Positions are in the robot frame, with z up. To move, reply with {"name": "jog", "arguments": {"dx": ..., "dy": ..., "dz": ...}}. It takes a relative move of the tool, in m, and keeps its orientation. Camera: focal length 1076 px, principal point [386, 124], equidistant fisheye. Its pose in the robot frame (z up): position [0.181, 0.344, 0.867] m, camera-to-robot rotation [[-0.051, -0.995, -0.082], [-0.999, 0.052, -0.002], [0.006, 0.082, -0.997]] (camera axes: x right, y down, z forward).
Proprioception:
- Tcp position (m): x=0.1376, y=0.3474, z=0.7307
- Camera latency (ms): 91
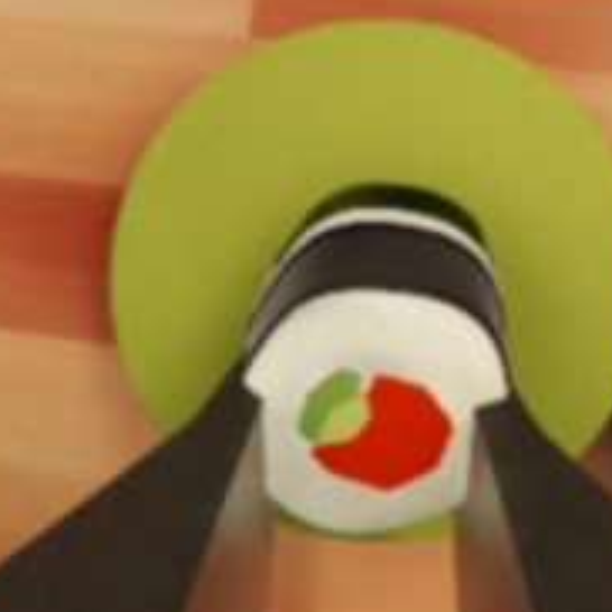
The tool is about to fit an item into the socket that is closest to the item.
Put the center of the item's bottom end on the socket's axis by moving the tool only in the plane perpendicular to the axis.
{"name": "jog", "arguments": {"dx": -0.0002, "dy": -0.0004, "dz": 0.0000}}

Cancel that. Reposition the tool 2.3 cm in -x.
{"name": "jog", "arguments": {"dx": -0.0230, "dy": 0.0000, "dz": 0.0000}}
